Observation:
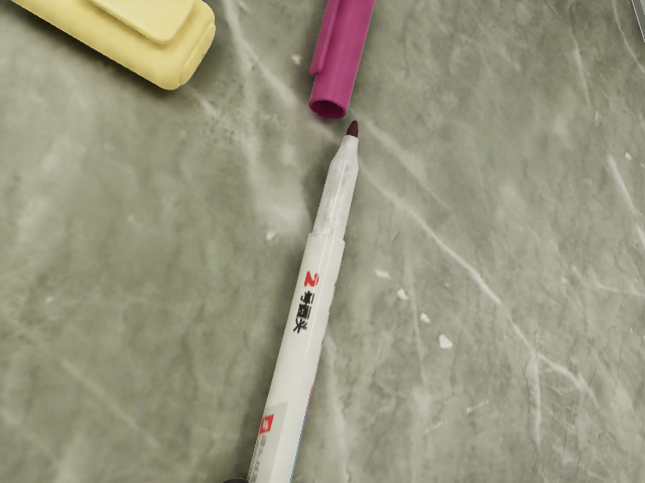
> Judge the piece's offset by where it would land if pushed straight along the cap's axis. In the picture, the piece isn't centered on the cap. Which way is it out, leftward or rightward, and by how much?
Rightward, 8 mm
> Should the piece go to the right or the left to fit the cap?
It should go to the left.
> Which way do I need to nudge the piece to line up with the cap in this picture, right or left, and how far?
Left, 8 mm
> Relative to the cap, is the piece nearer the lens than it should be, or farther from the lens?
Farther
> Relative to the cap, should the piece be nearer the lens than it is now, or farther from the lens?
Nearer
